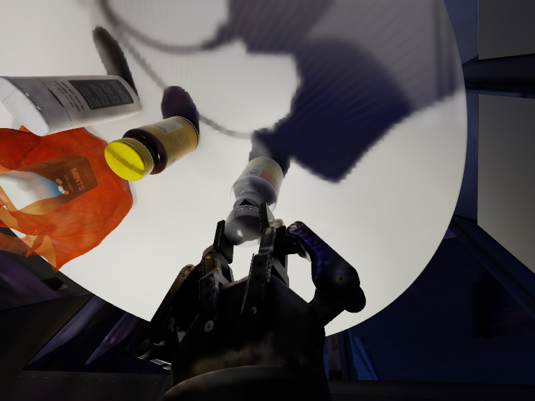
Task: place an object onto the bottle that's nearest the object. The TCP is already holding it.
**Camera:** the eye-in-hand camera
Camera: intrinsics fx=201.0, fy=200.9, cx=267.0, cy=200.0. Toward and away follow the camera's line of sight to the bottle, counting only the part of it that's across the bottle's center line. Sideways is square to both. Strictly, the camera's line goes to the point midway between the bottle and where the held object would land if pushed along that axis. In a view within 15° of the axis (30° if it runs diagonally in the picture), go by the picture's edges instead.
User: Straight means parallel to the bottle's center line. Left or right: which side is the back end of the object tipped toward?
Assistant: Right
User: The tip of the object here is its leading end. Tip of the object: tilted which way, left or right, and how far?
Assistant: 14.1° to the left
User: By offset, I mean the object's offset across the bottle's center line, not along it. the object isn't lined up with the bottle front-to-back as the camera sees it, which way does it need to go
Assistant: back, away from the camera
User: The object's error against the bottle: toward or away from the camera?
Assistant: Toward
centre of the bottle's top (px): (247, 210)
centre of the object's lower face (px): (246, 220)
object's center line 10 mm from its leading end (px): (246, 227)
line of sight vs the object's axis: 38.7°
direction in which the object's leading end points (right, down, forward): [-0.08, -0.54, 0.83]
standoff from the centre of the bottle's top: 20 mm
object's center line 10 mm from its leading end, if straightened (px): (243, 227)
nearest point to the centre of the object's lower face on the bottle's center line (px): (242, 222)
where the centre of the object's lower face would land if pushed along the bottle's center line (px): (251, 209)
